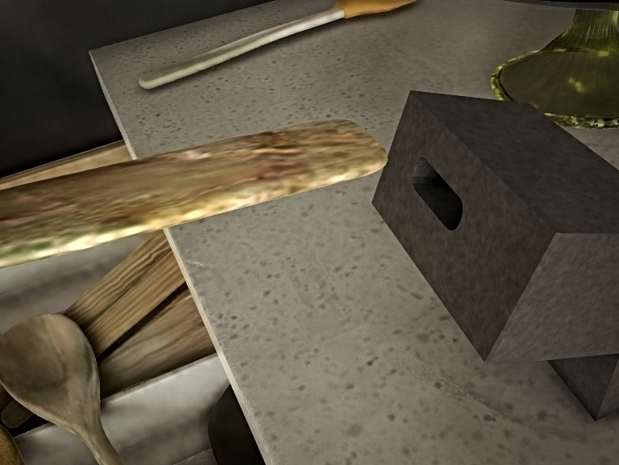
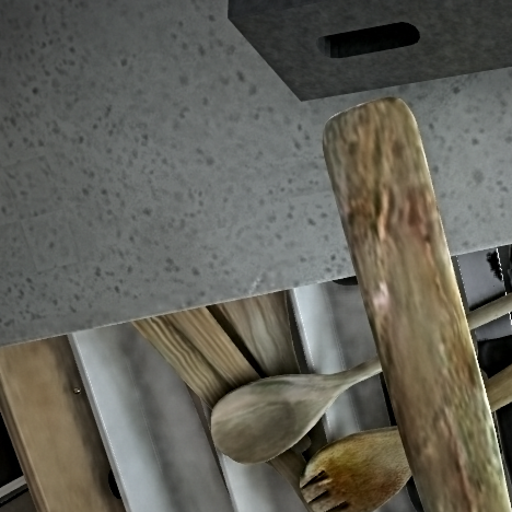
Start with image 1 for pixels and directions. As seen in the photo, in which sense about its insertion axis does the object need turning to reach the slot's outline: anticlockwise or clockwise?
anticlockwise
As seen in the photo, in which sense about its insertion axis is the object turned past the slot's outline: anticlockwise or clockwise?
clockwise
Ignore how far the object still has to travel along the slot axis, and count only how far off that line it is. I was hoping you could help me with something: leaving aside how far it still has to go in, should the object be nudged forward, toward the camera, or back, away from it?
back
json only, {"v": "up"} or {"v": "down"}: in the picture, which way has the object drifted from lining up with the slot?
{"v": "up"}
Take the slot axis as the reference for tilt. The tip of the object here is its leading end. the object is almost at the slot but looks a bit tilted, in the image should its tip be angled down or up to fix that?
its tip should be angled down.
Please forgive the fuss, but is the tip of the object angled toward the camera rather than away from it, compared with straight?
No
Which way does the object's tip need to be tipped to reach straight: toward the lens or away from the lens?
Toward the lens, by 4.4°.
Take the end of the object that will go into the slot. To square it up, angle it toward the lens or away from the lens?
Toward the lens
